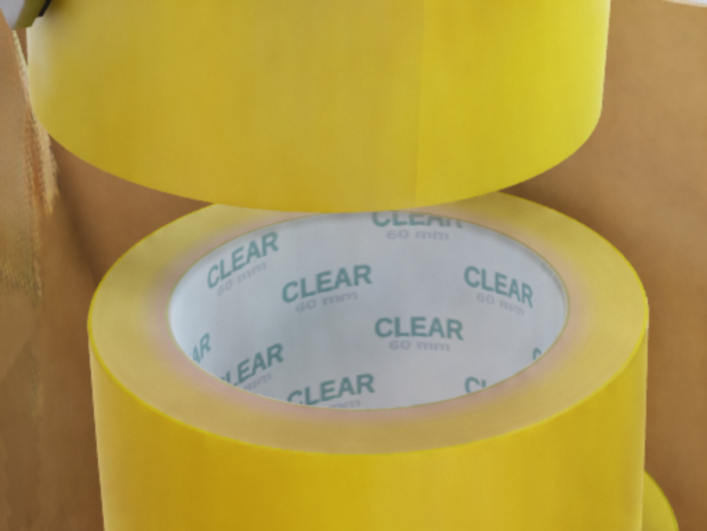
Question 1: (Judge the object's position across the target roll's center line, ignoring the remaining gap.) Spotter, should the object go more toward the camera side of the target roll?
Yes
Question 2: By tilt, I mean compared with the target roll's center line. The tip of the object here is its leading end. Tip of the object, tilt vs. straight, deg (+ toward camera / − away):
2°
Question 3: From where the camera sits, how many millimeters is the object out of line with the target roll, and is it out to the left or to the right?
9.5 mm, to the left
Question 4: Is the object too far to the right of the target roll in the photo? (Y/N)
N
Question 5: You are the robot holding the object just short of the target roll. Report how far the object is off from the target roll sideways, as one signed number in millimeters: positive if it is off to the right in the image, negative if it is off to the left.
-9.5 mm
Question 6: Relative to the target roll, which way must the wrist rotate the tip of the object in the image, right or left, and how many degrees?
Right, 3 degrees
